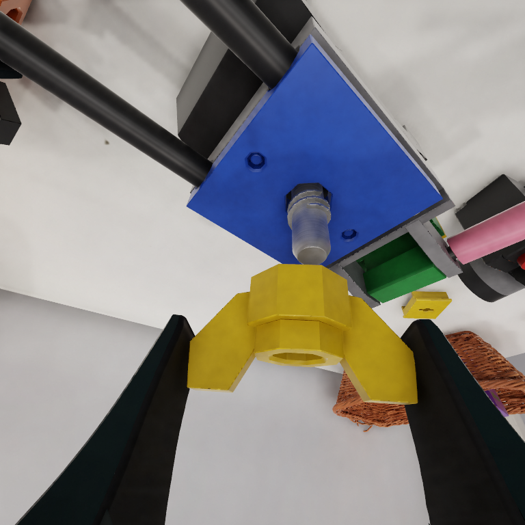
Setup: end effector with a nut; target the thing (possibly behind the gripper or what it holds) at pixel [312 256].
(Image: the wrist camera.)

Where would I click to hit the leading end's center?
(297, 285)
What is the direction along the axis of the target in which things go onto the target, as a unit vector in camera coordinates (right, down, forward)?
[0.06, -0.77, 0.63]
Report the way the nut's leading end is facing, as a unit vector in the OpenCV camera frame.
[0.07, -0.86, 0.50]
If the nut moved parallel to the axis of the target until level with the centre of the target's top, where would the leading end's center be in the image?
(296, 257)
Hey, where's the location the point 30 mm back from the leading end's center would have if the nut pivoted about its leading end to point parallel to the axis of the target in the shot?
(299, 365)
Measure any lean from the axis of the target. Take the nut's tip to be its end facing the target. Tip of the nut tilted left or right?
Right
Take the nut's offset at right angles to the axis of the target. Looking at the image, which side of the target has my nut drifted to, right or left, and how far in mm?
Left, 6.3 mm
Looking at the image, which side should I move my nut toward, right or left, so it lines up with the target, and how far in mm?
Right, 6.3 mm
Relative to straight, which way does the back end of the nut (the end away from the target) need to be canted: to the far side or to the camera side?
Camera side
